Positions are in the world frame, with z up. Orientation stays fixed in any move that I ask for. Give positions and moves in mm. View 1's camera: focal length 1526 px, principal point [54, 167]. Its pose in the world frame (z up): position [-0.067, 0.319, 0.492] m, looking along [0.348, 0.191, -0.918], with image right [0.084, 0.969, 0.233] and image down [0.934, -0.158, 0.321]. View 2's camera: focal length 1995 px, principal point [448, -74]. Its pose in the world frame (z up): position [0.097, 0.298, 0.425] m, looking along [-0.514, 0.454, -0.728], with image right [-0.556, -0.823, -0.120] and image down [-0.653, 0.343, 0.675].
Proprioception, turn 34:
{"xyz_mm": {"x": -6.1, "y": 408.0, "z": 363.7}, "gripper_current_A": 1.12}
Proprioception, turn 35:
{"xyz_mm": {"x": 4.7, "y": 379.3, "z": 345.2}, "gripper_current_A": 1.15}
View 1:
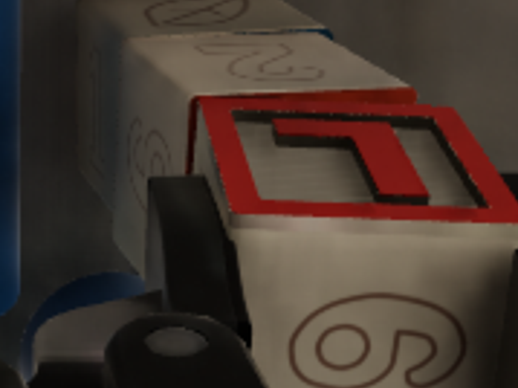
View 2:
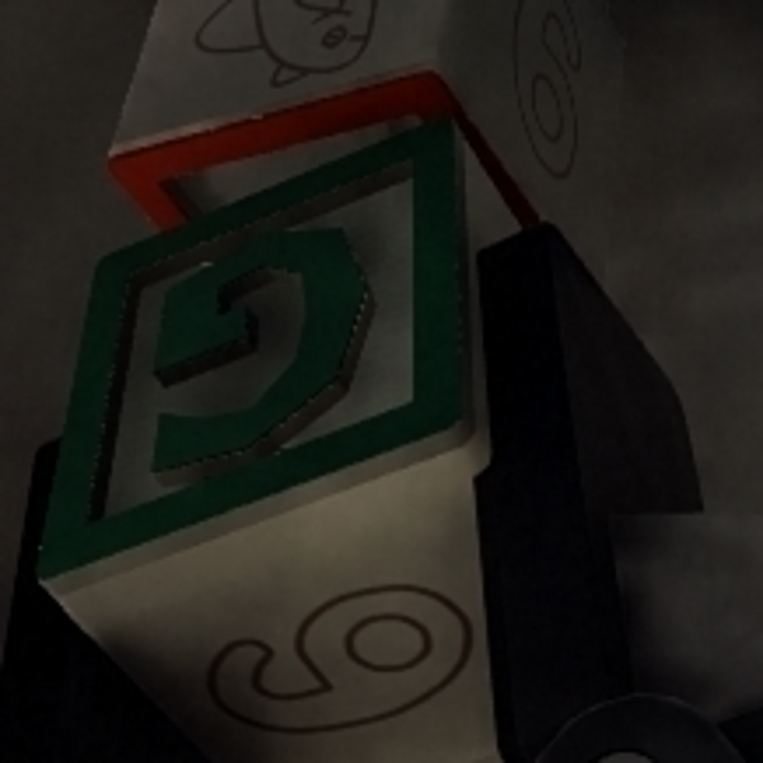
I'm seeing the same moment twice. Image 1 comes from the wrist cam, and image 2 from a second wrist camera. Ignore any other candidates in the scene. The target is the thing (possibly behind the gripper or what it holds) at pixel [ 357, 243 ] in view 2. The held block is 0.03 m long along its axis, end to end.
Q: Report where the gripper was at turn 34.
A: {"x": -6.1, "y": 408.0, "z": 363.7}
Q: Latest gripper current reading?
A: 1.15 A
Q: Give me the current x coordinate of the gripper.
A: 4.7 mm
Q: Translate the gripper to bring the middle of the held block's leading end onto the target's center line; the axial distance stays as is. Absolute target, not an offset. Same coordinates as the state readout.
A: {"x": 6.4, "y": 380.2, "z": 345.2}
